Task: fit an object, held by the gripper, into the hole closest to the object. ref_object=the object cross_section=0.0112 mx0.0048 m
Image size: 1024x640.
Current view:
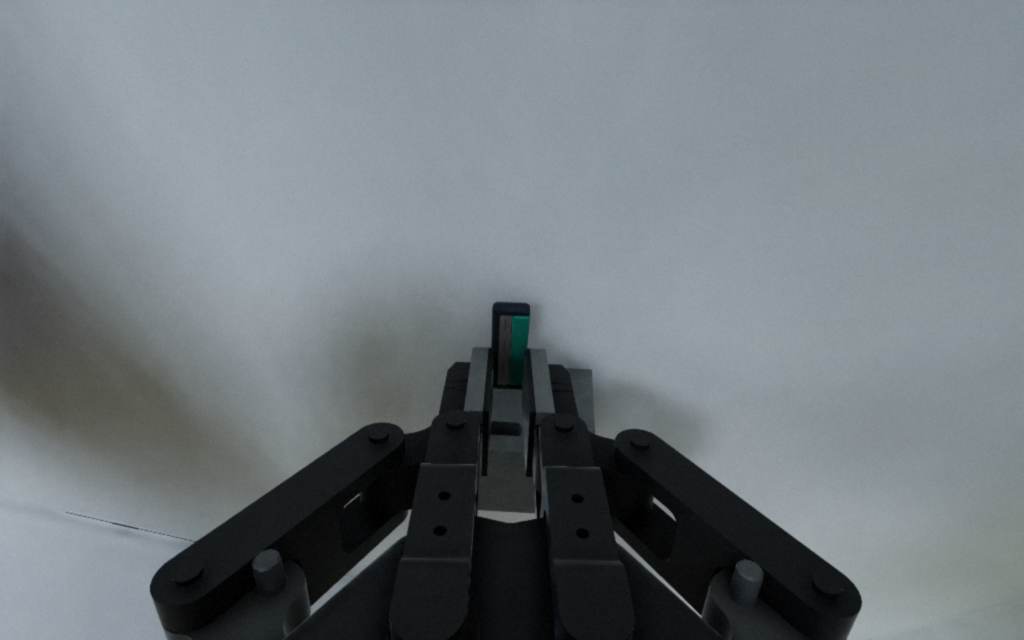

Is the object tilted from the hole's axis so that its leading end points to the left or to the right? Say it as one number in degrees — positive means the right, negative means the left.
-1.0
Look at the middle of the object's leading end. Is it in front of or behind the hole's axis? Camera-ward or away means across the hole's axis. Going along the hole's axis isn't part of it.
behind
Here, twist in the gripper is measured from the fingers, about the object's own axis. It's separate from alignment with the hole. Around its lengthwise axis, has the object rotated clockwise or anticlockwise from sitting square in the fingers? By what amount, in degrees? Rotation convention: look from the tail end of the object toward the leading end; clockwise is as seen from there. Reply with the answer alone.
1.2 degrees clockwise
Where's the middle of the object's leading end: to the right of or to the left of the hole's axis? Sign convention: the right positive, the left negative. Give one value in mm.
0.4
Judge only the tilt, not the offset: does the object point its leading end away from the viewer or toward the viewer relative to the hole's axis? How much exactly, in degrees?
0.9 degrees away
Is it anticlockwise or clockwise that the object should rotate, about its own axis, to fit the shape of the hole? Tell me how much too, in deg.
1.3 degrees clockwise
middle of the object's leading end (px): (507, 383)
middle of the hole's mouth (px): (504, 428)
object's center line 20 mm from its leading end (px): (509, 346)
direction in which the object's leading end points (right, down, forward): [-0.04, 0.67, 0.74]
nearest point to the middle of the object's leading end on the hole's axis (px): (505, 393)
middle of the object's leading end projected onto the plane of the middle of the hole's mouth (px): (506, 418)
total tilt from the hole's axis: 1.4 degrees
